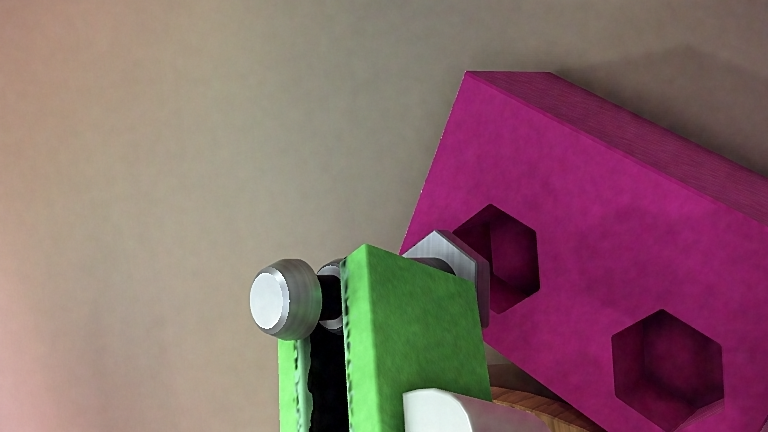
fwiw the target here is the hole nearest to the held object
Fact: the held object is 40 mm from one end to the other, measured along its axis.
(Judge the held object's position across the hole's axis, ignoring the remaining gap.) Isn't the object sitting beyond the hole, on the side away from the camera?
No
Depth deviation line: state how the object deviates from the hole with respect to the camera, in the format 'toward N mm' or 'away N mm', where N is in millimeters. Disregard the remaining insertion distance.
toward 4.8 mm
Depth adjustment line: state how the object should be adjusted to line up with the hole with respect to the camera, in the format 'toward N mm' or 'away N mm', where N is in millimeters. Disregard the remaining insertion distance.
away 4.8 mm
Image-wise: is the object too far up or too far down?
Too far down
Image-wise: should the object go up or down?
Up
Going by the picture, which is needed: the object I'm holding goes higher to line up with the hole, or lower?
higher
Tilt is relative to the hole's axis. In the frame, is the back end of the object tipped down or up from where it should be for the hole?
up
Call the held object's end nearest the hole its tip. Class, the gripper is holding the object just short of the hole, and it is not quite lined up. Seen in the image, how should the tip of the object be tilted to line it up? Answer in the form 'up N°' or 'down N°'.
up 10°
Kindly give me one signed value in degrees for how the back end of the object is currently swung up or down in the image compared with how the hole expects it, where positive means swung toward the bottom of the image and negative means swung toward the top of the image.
-10°
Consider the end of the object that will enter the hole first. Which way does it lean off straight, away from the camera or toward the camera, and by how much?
Toward the camera, 3°
